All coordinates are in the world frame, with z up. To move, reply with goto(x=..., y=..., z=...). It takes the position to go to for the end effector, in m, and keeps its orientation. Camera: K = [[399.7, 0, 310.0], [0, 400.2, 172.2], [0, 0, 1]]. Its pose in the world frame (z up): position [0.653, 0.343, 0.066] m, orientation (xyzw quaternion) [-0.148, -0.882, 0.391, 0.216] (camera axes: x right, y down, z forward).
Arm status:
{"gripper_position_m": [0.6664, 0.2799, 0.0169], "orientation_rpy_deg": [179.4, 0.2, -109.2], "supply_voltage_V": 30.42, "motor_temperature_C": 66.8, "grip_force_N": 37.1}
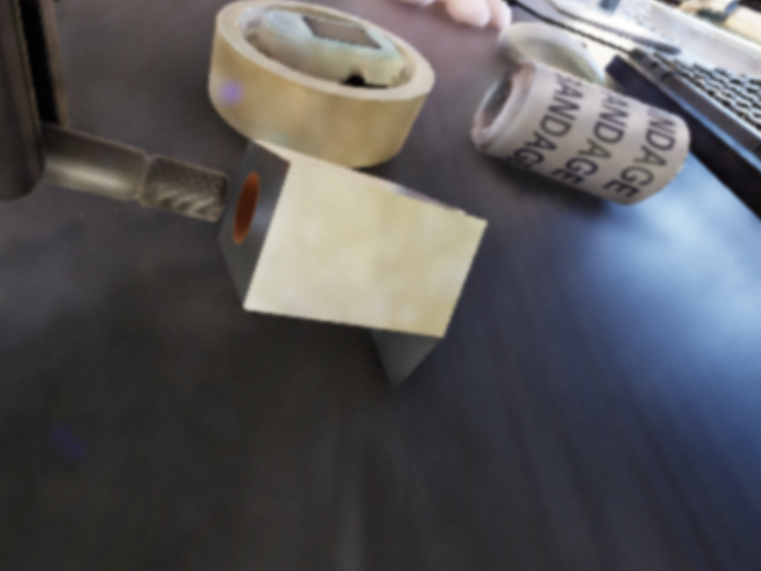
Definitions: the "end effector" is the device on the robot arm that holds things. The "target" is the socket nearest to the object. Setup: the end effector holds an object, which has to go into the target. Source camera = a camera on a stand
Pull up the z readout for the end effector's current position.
0.0169 m
